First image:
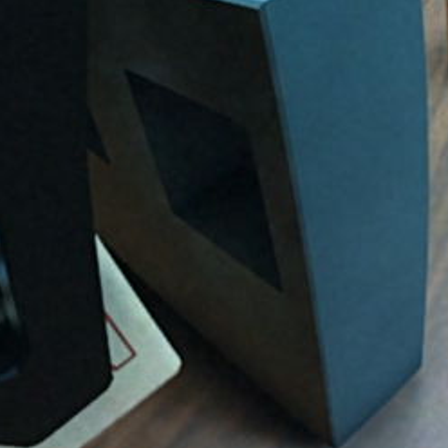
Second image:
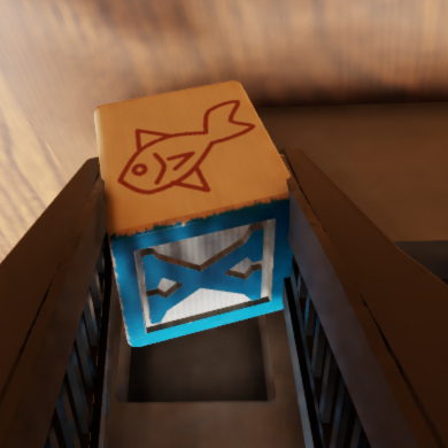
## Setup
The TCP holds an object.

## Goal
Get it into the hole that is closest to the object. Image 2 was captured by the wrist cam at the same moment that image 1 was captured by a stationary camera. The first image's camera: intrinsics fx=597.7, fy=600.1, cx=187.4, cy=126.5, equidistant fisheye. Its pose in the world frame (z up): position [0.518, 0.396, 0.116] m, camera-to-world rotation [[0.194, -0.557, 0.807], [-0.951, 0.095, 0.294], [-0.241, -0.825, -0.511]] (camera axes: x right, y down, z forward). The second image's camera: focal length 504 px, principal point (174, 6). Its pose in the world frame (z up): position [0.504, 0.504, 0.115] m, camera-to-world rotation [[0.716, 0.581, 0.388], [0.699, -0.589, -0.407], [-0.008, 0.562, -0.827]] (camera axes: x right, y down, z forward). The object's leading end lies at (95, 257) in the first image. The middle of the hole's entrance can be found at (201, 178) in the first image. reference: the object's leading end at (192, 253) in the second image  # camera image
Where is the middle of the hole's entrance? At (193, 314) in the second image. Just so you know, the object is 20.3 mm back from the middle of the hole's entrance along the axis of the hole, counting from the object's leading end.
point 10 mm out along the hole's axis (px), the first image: (149, 212)
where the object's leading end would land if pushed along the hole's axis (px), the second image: (196, 303)
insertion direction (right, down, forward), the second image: [0.06, 0.83, 0.56]

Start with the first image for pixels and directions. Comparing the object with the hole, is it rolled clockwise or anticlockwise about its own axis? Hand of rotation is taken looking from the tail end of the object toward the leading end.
anticlockwise
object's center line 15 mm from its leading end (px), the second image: (189, 202)

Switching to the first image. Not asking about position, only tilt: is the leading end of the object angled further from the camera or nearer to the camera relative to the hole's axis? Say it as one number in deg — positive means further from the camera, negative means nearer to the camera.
-3

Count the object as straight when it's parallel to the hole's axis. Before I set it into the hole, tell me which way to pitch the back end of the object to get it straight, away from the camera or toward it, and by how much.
Toward the camera by 3°
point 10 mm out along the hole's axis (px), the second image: (191, 291)
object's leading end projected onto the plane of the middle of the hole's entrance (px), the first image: (202, 188)
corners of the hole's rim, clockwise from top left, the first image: (122, 67), (246, 125), (283, 294), (171, 212)

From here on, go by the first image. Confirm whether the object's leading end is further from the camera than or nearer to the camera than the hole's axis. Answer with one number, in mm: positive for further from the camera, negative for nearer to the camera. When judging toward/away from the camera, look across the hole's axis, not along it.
2

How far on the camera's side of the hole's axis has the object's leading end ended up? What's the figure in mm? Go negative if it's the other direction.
-2

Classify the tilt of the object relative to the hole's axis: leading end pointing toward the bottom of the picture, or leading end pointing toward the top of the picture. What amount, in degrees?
4 degrees up

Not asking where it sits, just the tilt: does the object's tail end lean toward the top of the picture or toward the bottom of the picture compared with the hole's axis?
down
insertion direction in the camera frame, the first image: [0.79, -0.48, 0.40]
